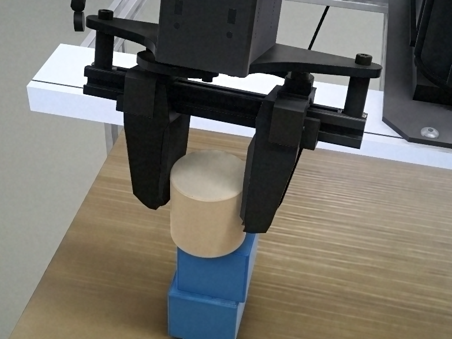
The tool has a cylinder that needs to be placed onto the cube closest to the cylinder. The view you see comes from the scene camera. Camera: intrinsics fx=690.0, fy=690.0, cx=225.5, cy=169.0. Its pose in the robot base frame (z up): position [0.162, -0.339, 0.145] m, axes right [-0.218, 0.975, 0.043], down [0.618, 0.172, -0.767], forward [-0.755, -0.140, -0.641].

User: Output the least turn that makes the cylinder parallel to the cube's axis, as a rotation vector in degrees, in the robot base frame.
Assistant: [-1, 0, 0]
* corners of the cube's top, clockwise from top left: [194, 194], [263, 206], [250, 256], [175, 241]
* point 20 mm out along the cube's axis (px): [223, 185]
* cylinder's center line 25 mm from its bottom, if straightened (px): [210, 182]
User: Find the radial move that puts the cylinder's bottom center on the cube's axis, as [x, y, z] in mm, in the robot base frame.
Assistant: [-6.3, 3.7, 0.0]
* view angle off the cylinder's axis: 45°
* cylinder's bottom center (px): [208, 230]
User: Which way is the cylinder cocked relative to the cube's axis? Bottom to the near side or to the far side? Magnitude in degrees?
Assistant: 0°
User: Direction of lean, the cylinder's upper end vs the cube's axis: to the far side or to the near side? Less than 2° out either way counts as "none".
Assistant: none
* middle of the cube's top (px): [221, 223]
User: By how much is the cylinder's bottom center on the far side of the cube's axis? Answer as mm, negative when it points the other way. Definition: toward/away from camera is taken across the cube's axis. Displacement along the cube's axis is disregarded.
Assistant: -5.4
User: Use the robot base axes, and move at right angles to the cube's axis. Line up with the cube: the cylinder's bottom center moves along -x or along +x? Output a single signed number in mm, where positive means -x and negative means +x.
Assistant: 6.3
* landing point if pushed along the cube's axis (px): [208, 233]
